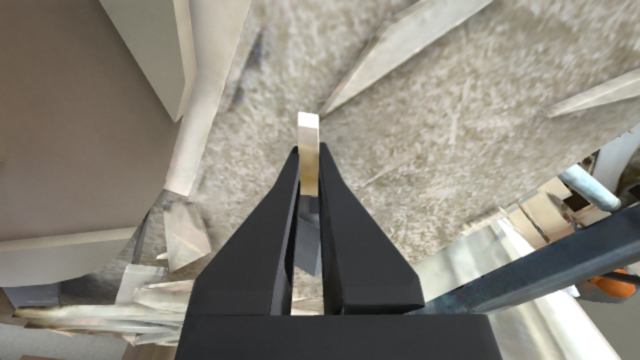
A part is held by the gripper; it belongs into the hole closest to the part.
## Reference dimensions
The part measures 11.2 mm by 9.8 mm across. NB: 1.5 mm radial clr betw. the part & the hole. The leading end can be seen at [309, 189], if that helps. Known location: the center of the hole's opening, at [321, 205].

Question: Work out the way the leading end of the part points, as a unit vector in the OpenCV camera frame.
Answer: [-0.02, 0.65, 0.76]
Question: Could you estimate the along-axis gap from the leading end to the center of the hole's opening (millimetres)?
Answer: 8 mm
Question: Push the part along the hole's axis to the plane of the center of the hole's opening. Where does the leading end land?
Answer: [308, 199]
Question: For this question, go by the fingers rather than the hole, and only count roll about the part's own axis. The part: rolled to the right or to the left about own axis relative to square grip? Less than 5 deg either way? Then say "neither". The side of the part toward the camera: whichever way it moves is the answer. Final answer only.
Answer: neither
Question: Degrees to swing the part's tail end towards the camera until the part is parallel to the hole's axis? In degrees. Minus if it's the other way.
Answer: -7
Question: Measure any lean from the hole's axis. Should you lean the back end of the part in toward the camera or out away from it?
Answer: away
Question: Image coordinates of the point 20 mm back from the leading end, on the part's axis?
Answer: [309, 163]
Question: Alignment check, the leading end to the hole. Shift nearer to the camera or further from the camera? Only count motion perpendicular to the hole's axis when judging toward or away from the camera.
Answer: nearer
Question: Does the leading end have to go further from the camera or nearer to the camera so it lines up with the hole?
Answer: nearer
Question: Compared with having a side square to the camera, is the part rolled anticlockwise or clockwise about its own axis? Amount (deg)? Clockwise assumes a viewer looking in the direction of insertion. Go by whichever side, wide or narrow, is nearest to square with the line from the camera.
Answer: clockwise, 2 deg
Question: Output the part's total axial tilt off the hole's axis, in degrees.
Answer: 8 deg
